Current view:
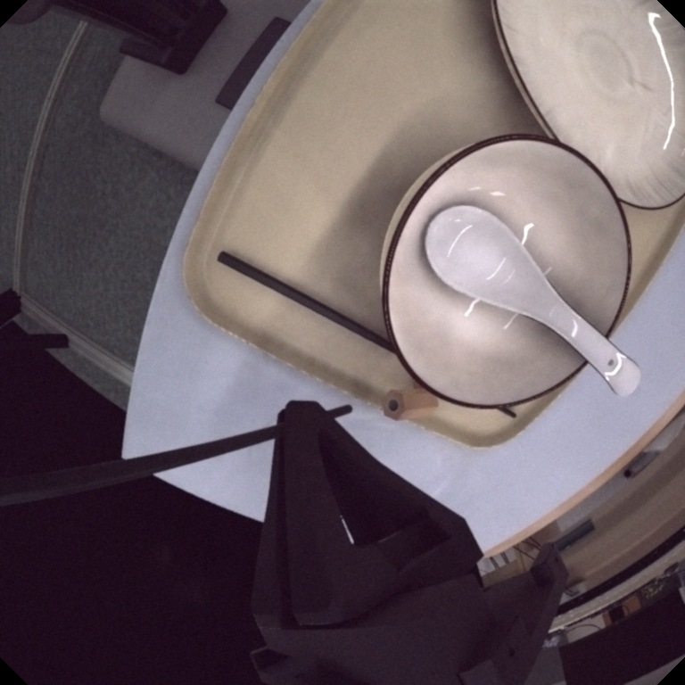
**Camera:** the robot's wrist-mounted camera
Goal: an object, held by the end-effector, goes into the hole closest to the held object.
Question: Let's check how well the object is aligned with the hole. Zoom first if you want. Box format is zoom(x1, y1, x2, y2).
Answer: zoom(310, 350, 420, 460)
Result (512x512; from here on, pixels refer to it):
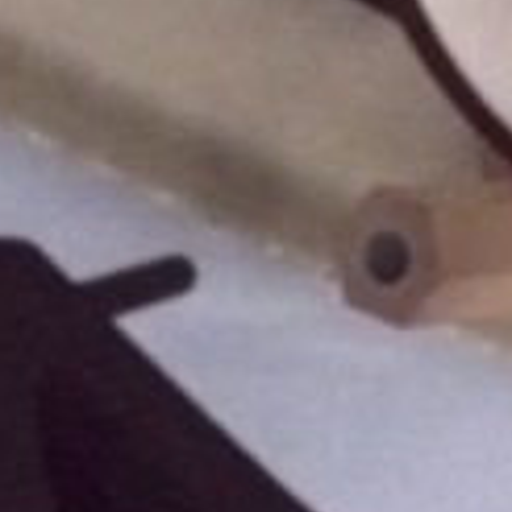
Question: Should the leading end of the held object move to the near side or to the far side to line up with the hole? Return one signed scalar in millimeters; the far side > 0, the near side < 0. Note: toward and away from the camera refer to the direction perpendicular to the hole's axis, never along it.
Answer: 0.0
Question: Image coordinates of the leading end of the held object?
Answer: [184, 272]
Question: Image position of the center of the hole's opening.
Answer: [386, 257]
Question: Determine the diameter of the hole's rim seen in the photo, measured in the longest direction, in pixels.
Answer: 58
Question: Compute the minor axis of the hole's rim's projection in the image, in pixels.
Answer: 47
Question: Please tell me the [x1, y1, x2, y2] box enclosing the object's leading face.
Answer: [166, 250, 202, 293]
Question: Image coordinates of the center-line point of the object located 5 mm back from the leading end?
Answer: [153, 282]
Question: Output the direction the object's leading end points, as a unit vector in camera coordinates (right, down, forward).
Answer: [0.60, -0.03, 0.80]
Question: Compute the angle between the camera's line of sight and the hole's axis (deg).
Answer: 37
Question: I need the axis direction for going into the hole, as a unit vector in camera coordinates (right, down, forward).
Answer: [0.71, 0.10, 0.69]
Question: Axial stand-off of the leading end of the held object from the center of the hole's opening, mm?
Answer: 33.1 mm
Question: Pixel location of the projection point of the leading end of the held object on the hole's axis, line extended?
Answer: [184, 272]
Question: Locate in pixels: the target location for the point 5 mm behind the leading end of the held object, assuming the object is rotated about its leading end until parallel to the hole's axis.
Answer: [147, 274]
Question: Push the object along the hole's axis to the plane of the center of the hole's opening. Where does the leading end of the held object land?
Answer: [386, 257]
